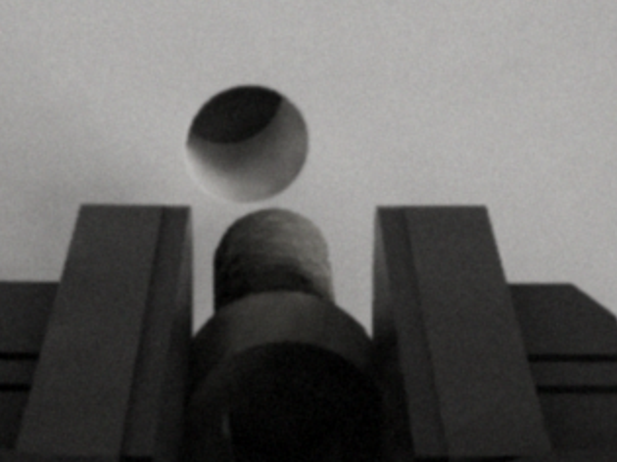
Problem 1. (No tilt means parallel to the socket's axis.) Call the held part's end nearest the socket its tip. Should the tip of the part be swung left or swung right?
It should be swung left.
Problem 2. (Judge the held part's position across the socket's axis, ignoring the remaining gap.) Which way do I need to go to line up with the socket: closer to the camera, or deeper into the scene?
Closer to the camera.
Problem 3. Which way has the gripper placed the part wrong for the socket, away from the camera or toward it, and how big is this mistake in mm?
Away from the camera, 4.4 mm.
